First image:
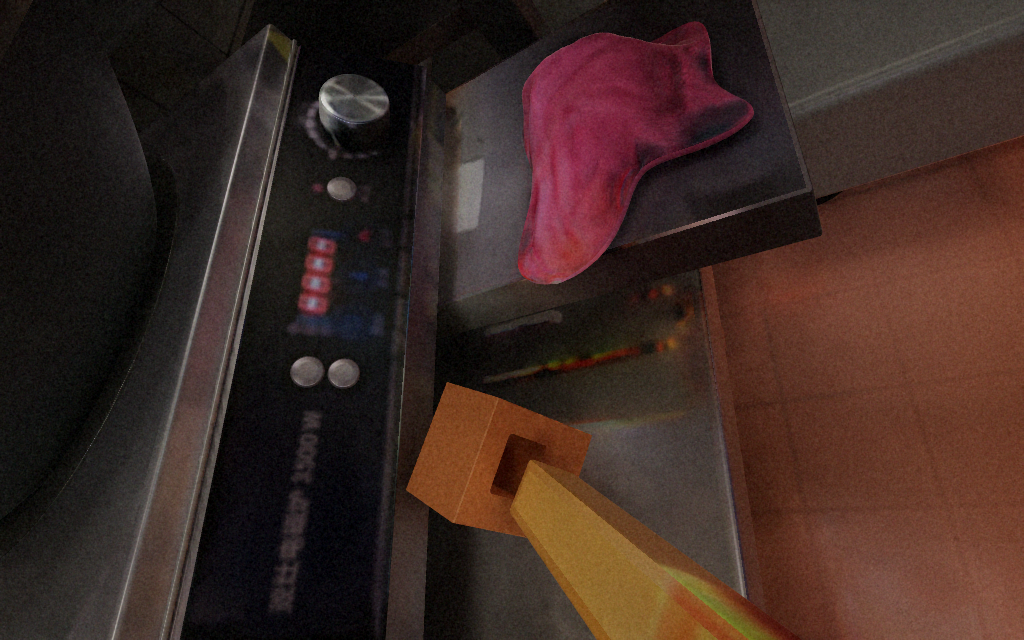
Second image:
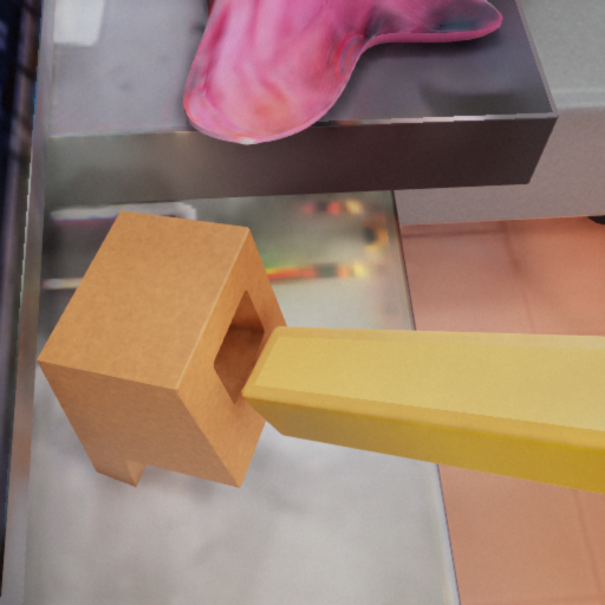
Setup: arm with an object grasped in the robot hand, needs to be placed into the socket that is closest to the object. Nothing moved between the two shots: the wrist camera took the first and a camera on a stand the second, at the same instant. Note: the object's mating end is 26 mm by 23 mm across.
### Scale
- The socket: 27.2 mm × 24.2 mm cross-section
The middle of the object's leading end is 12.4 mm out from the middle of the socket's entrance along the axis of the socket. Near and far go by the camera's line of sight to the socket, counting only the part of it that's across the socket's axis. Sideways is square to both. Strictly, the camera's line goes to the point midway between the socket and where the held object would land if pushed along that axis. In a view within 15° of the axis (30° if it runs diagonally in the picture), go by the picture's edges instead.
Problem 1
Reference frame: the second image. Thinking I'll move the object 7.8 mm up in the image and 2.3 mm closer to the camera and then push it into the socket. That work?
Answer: No. Tilt the object's tail end 4° down in the image and 22° farther from the camera, pivoting on its leading end. Then make that move, and guide it straight in.
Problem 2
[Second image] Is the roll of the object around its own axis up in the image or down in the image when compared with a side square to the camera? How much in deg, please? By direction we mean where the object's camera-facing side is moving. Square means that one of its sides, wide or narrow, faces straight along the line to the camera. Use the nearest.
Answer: up, 28°
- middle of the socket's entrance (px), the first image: (519, 468)
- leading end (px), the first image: (541, 492)
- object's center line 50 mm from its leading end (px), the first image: (587, 539)
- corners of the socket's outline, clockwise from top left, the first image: (510, 432), (547, 446), (528, 503), (488, 493)
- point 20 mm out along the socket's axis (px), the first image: (548, 482)
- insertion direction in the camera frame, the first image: [-0.61, -0.06, 0.79]
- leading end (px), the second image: (276, 381)
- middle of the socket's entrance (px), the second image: (240, 347)
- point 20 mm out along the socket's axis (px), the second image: (302, 359)
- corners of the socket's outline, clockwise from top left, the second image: (246, 287), (265, 331), (235, 406), (212, 365)
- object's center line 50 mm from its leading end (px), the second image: (420, 396)
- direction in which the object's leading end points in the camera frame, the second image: [-0.76, -0.01, 0.65]
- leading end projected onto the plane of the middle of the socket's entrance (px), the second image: (238, 373)
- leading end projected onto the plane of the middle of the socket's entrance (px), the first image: (523, 483)
